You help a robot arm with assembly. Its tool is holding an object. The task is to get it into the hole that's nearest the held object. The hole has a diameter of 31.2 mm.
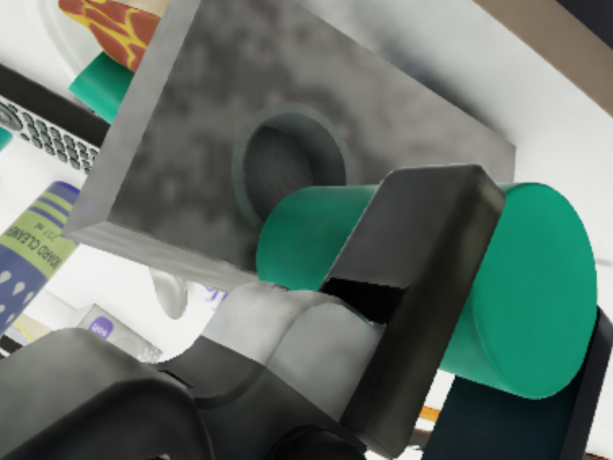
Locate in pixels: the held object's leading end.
[313, 253]

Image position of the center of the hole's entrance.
[297, 173]

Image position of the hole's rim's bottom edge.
[308, 236]

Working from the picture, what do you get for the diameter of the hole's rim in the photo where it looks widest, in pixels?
125 px

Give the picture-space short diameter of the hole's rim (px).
102 px

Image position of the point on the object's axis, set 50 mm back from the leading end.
[489, 278]

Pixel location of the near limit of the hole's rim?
[243, 181]

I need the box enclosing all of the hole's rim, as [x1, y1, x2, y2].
[242, 113, 346, 237]

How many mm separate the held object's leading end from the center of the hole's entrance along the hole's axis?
9.7 mm

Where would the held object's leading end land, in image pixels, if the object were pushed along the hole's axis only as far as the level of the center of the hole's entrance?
[290, 255]

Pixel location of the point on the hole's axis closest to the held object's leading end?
[320, 166]

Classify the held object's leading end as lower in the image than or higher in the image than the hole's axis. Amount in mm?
Lower, 19.0 mm

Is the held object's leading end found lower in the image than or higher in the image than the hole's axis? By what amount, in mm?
Lower, 19.0 mm

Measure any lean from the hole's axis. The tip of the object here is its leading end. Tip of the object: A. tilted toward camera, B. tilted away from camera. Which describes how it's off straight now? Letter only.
B

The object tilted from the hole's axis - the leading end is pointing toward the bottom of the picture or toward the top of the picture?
Up

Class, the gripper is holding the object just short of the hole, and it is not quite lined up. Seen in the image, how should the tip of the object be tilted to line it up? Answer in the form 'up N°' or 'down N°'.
down 7°

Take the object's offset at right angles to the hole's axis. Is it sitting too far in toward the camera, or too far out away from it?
Too far in toward the camera

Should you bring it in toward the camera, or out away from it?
Out away from it
